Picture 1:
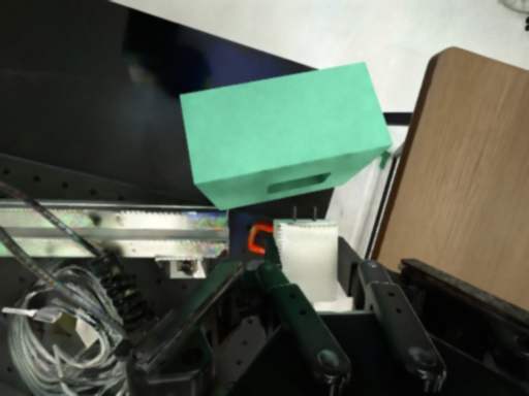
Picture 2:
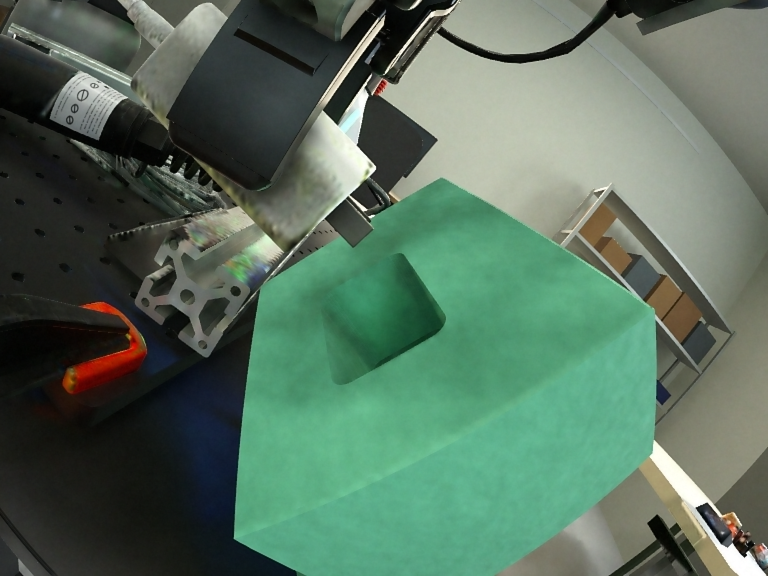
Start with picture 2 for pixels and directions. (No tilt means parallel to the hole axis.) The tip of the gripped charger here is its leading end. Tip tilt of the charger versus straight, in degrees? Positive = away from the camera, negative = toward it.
-13°

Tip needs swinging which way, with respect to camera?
Away from the camera.

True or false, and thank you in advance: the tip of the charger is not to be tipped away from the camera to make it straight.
False

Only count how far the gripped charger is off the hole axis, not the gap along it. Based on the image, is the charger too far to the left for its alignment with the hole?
No

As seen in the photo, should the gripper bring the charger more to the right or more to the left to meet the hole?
It should bring it more to the left.

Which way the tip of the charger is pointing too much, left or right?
It points too much to the right.

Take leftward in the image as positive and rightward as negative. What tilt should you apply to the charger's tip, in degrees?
11°
